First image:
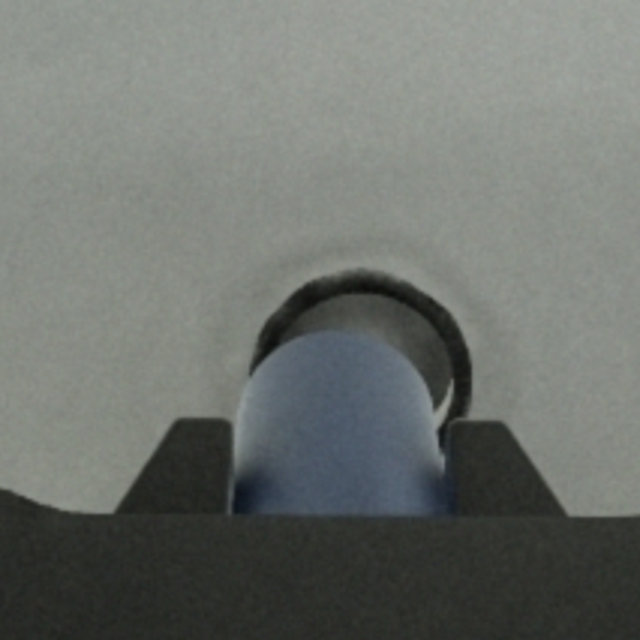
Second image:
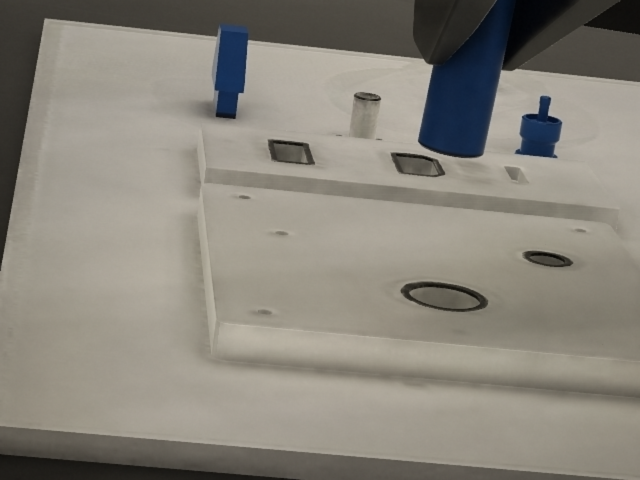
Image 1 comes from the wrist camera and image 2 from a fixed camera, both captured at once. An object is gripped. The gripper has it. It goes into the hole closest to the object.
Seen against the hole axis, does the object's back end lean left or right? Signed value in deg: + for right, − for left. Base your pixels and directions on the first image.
3
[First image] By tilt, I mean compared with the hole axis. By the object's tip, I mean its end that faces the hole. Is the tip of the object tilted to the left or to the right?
The tip is tilted to the left.
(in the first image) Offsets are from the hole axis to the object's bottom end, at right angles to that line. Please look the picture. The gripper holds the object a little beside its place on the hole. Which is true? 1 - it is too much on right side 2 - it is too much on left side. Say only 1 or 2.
2
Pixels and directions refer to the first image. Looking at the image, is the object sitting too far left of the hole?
Yes
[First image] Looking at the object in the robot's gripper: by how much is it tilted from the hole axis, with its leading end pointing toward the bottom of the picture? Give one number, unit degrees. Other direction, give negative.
0
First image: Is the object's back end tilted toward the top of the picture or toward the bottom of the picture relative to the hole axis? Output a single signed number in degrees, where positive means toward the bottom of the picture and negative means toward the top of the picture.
0
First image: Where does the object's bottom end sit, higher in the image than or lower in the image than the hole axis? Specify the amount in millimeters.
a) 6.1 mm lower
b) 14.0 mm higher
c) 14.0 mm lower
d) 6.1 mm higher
d
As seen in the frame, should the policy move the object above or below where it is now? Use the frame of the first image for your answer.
Below
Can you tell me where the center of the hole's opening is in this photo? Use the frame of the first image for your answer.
(361, 382)
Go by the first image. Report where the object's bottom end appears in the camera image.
(336, 423)
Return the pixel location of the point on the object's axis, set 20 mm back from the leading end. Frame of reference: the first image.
(338, 503)
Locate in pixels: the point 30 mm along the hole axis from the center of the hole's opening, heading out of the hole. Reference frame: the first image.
(347, 479)
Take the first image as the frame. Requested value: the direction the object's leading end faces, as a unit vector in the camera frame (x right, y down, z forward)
[-0.05, -0.28, 0.96]
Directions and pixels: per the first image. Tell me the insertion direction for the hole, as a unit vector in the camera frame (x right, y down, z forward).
[0.01, -0.28, 0.96]
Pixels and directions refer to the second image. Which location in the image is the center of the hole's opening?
(444, 296)
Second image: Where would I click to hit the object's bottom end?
(450, 149)
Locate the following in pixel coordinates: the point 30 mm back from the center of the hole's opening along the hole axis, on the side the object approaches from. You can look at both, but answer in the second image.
(463, 174)
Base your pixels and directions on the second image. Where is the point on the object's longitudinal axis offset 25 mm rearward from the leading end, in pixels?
(471, 44)
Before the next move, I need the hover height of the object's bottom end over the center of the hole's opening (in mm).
34.2 mm
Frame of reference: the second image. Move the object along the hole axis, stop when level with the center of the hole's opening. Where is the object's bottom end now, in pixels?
(429, 287)
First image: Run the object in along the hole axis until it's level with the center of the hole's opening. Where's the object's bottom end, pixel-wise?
(354, 318)
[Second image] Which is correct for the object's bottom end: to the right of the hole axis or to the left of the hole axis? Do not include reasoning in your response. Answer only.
left
